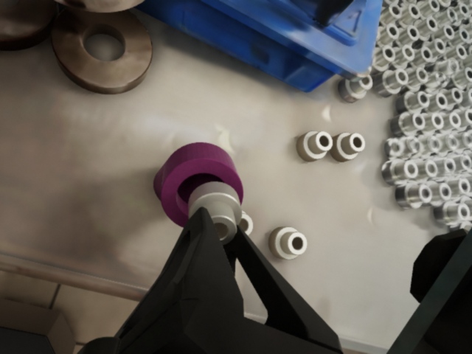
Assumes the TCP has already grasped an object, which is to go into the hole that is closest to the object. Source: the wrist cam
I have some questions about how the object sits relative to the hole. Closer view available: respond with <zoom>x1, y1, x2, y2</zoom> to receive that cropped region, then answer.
<zoom>140, 140, 260, 260</zoom>
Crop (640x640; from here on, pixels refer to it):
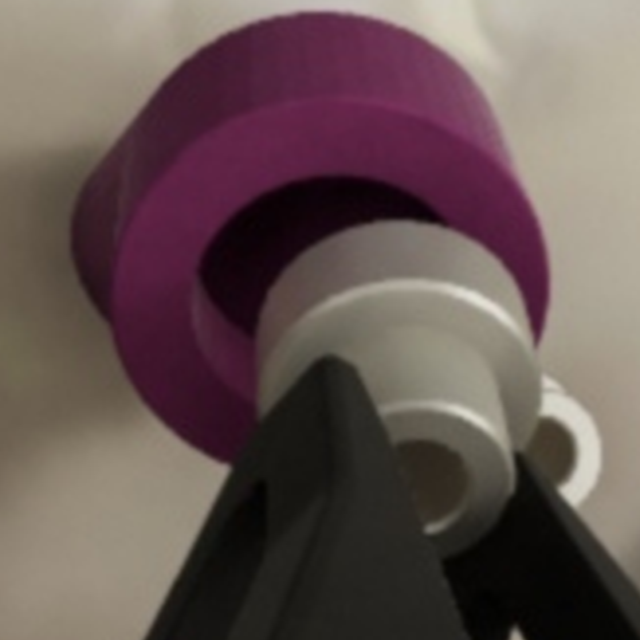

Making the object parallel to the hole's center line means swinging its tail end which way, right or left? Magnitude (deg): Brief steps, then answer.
Leading end at x=392, y=338
20 mm back along its center line: x=408, y=450
If it were straight, that would be at x=411, y=440
The difference has a component of 5.0 px left
At about 10.24 px/mm, that's 5.0 / 10.24 = 0.5 mm
Its tail end leans asin(0.5 / 20) = 1° that way, so its leading end points right
Answer: right, 1°

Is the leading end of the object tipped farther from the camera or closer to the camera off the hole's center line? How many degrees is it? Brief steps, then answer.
If it were straight, the object would be seen about 30° from end-on
It's seen about 34° from end-on
Its tail end leans 34 - 30 = 4° farther from the camera, so its leading end points closer to the camera
Answer: closer, 4°

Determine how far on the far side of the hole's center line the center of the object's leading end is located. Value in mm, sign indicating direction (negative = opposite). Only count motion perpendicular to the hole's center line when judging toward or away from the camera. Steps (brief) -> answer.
Leading end at x=392, y=338, hole at x=334, y=303
Gap along the axis ≈ 10.7 mm
Pushed straight in, it lands at x=384, y=291
Its miss has a component of 3.1 px closer to the camera
Scale that way ≈ 7.7 px/mm
Offset = 3.1 / 7.7 = 0.4 mm
Answer: -0.4

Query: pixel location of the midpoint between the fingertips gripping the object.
x=394, y=444

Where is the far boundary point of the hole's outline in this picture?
x=353, y=420

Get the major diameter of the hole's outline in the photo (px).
282 px

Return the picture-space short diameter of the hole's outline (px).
245 px

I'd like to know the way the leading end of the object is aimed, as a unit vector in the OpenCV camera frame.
[-0.14, -0.48, 0.87]

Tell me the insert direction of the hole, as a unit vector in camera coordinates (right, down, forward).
[-0.16, -0.42, 0.89]

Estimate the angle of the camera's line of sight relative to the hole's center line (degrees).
29°
